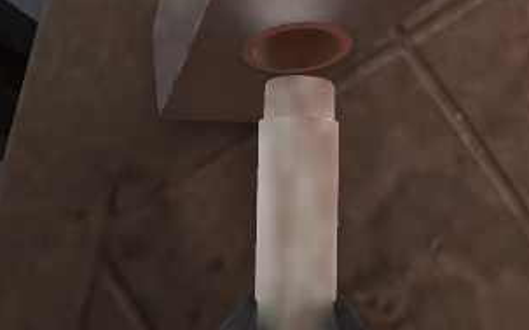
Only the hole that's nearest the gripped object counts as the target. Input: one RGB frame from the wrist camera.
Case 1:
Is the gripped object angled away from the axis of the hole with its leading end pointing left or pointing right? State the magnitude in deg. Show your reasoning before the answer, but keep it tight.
Leading end at [299, 84]
50 mm back along its center line: [296, 263]
If it were straight, that would be at [319, 266]
The difference has a component of 22.9 px left
At about 3.63 px/mm, that's 22.9 / 3.63 = 6.3 mm
Its rear end leans asin(6.3 / 50) = 7° that way, so its leading end points right
Answer: Right, 7 degrees
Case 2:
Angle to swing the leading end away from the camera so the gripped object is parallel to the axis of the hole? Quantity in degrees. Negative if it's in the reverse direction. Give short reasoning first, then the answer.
If it were straight, the gripped object would be seen about 70° from end-on
It's seen about 77° from end-on
Its rear end leans 77 - 70 = 7° away from the camera, so its leading end points towards the camera
Answer: +7
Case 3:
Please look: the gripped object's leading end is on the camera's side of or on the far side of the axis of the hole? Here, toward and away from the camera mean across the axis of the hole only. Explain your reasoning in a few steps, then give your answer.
Leading end at [299, 84], hole at [297, 51]
Gap along the axis ≈ 8.1 mm
Pushed straight in, it lands at [296, 55]
Its miss has a component of 4.6 px away from the camera
Scale that way ≈ 1.6 px/mm
Offset = 4.6 / 1.6 = 2.9 mm
Answer: Far side
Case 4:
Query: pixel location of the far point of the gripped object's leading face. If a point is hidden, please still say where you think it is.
[301, 91]
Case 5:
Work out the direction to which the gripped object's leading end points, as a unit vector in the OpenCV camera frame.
[0.02, -1.00, -0.05]
